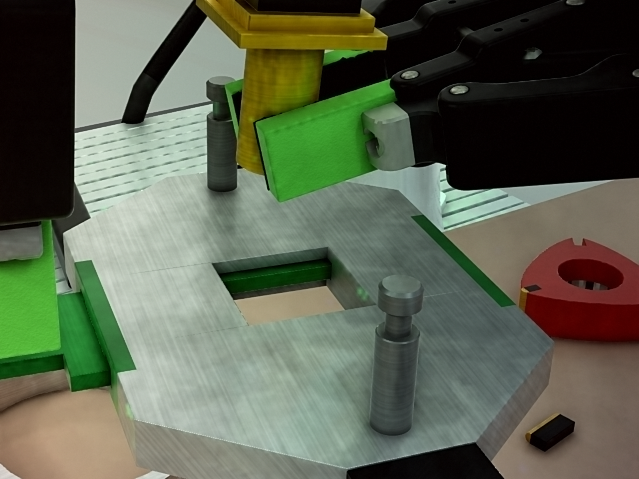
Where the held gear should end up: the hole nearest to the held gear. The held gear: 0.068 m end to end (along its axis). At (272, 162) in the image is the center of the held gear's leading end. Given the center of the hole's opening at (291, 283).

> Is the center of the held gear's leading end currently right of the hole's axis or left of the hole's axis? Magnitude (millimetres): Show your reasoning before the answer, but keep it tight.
Leading end at (272, 162), hole at (291, 283)
Gap along the axis ≈ 25.1 mm
Pushed straight in, it lands at (271, 238)
Its miss has a component of 20.8 px left
Scale that way ≈ 3.4 px/mm
Offset = 20.8 / 3.4 = 6.1 mm
Answer: left, 6.1 mm
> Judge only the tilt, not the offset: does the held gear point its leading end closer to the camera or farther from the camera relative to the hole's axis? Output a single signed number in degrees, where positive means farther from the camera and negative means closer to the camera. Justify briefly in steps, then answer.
Leading end at (272, 162)
30 mm back along its center line: (283, 65)
If it were straight, that would be at (274, 65)
The difference has a component of 0.9 px farther from the camera
At about 1.12 px/mm, that's 0.9 / 1.12 = 0.8 mm
Its upper end leans asin(0.8 / 30) = 2° that way, so its leading end points closer to the camera
Answer: -2
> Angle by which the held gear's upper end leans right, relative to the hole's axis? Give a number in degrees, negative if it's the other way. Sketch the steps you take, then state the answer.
Leading end at (272, 162)
30 mm back along its center line: (283, 65)
If it were straight, that would be at (274, 65)
The difference has a component of 9.2 px right
At about 3.53 px/mm, that's 9.2 / 3.53 = 2.6 mm
Its upper end leans asin(2.6 / 30) = 5° that way, so its leading end points left
Answer: 5
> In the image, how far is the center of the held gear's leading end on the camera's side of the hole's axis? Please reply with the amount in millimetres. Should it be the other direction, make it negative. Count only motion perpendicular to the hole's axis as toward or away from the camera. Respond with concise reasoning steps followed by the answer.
Leading end at (272, 162), hole at (291, 283)
Gap along the axis ≈ 25.1 mm
Pushed straight in, it lands at (271, 238)
Its miss has a component of 43.8 px farther from the camera
Scale that way ≈ 1.6 px/mm
Offset = 43.8 / 1.6 = 27.4 mm
Answer: -27.4
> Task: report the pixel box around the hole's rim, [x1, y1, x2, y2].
[211, 246, 375, 325]
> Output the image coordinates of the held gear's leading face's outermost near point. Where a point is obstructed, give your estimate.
(272, 177)
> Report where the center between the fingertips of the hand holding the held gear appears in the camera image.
(253, 142)
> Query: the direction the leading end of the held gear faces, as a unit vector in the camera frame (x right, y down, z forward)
[-0.12, 0.90, 0.43]
